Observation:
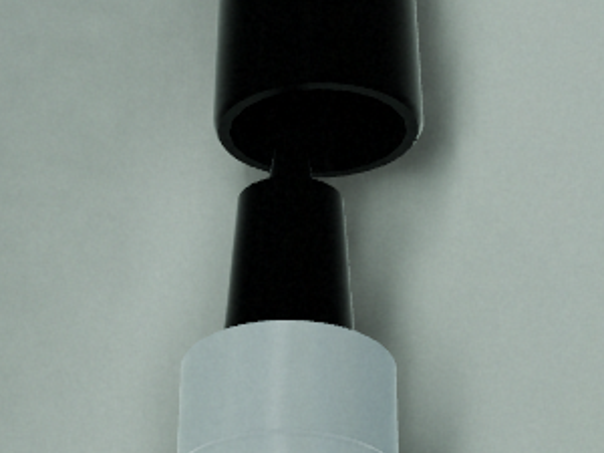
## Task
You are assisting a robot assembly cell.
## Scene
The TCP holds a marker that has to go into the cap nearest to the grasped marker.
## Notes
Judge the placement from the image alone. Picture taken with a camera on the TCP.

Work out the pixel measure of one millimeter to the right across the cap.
13.0
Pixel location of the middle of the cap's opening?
(318, 131)
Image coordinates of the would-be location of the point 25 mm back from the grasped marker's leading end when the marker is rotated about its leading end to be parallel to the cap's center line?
(294, 441)
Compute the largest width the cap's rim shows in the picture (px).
174 px
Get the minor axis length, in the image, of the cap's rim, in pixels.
82 px
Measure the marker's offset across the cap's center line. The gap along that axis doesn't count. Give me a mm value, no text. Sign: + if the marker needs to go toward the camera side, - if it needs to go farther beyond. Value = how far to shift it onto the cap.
-2.4
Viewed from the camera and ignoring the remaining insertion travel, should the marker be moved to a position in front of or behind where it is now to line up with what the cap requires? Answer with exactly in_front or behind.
behind
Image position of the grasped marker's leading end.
(291, 134)
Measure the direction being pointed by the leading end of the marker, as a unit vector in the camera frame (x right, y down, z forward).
[0.02, -0.89, 0.46]
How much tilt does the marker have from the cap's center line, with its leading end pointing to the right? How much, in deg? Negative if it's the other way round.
1
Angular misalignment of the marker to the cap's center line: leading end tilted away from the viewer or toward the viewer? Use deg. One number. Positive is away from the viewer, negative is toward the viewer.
4
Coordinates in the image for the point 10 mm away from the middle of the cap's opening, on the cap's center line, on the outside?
(319, 249)
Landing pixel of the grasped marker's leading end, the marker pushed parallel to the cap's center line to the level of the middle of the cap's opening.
(290, 117)
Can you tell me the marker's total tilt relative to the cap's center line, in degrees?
4°
